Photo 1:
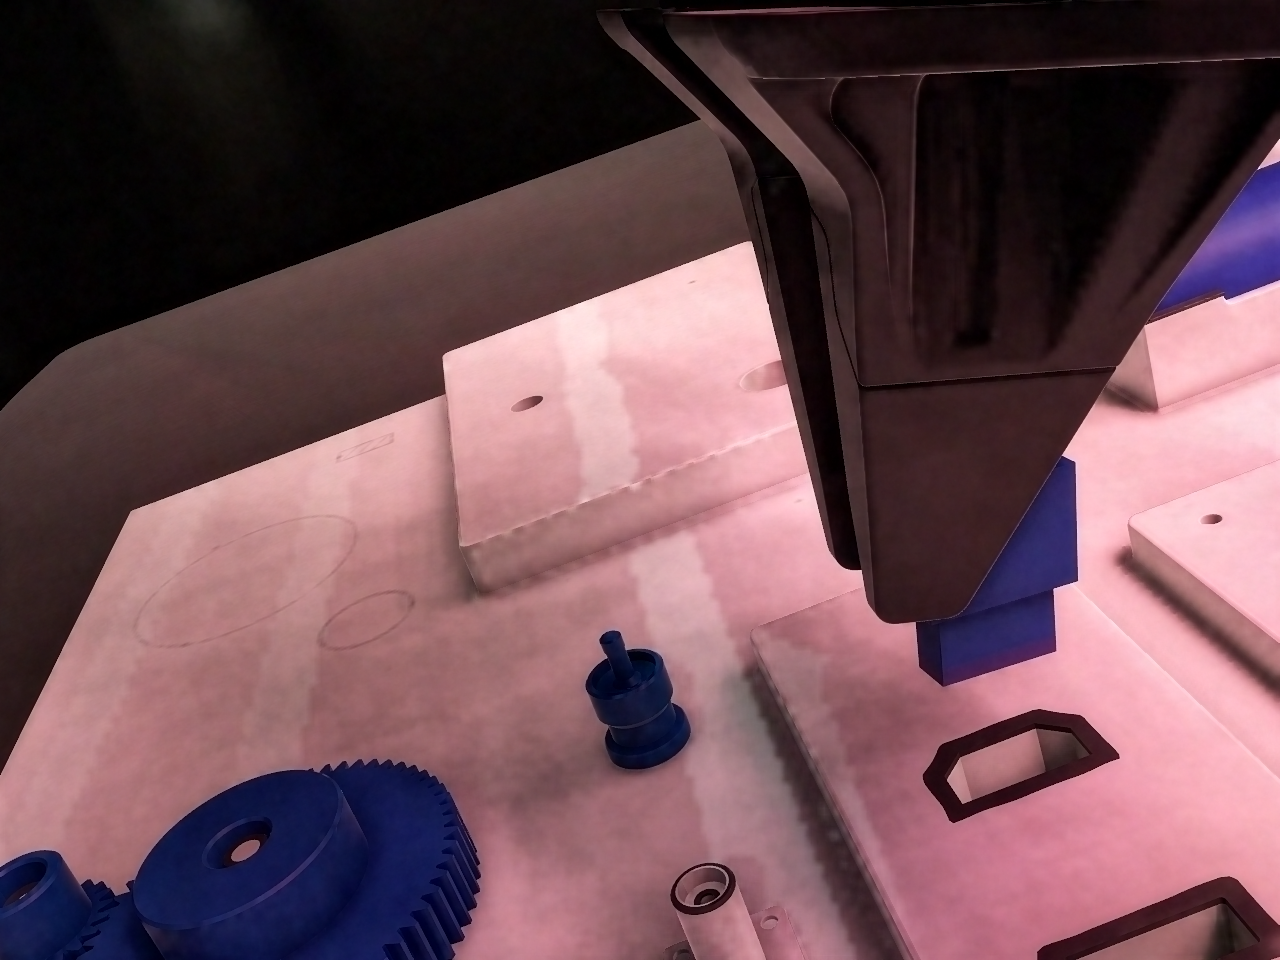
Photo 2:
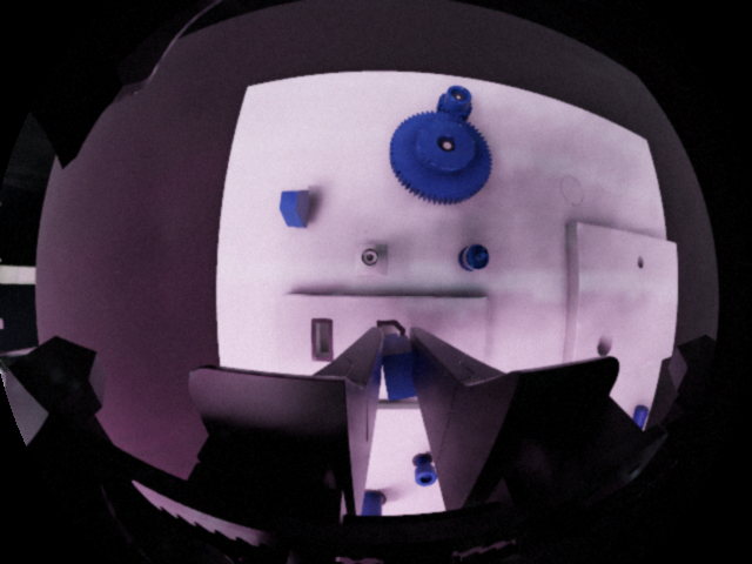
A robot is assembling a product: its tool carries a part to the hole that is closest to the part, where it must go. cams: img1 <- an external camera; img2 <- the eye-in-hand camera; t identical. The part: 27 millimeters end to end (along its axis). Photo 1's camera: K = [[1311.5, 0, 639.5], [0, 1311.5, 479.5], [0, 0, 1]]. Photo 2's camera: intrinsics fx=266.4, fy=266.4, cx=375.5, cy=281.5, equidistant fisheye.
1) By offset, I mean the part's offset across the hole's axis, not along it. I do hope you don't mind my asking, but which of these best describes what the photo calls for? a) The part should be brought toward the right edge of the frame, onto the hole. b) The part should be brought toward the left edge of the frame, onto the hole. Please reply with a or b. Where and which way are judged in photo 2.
b

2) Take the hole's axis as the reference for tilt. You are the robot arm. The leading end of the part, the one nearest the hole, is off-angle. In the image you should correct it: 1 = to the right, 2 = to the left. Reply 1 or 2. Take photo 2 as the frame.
1

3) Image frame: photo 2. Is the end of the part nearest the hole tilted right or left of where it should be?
left

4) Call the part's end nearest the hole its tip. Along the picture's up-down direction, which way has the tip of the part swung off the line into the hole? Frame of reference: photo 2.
Upward
